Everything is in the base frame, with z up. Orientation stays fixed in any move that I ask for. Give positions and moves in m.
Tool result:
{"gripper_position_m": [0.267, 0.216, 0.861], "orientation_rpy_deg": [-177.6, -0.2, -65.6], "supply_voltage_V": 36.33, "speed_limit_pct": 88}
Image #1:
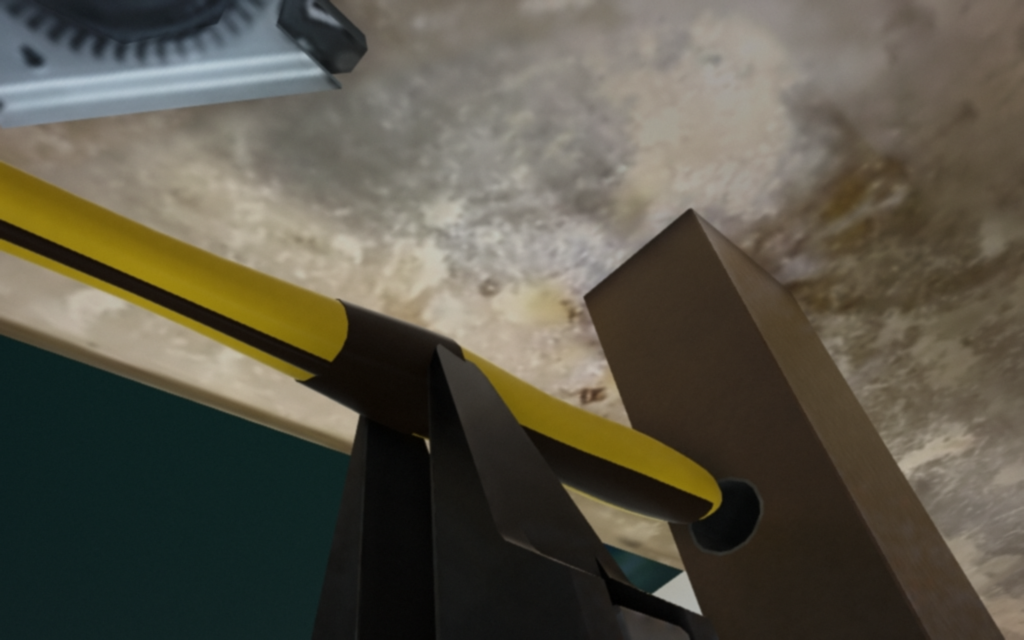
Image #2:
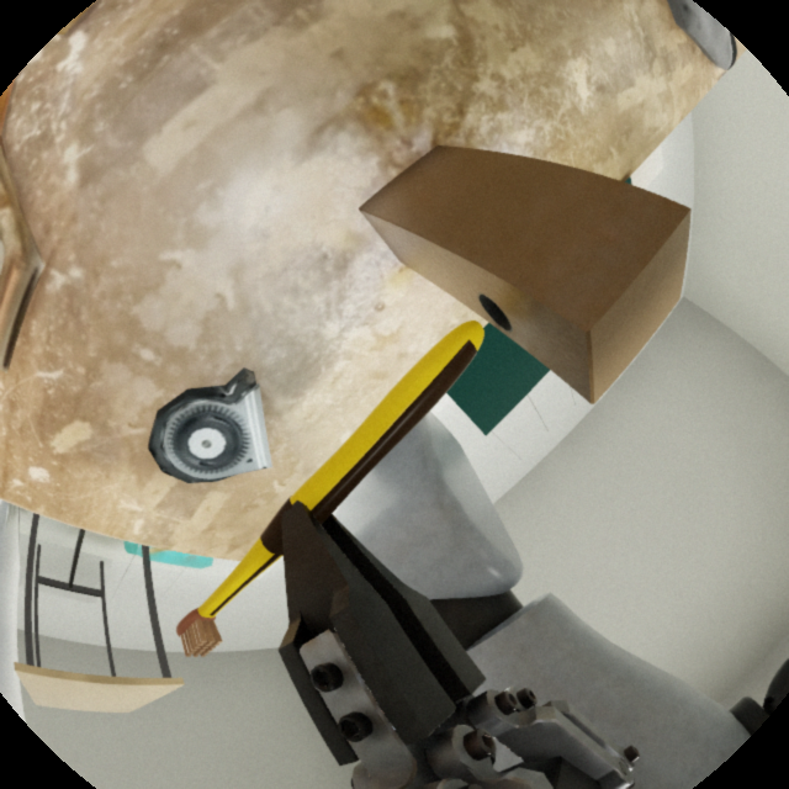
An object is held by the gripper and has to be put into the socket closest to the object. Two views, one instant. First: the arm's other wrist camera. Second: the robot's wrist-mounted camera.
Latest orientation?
[-177.6, -0.2, -65.6]
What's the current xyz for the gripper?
[0.267, 0.216, 0.861]
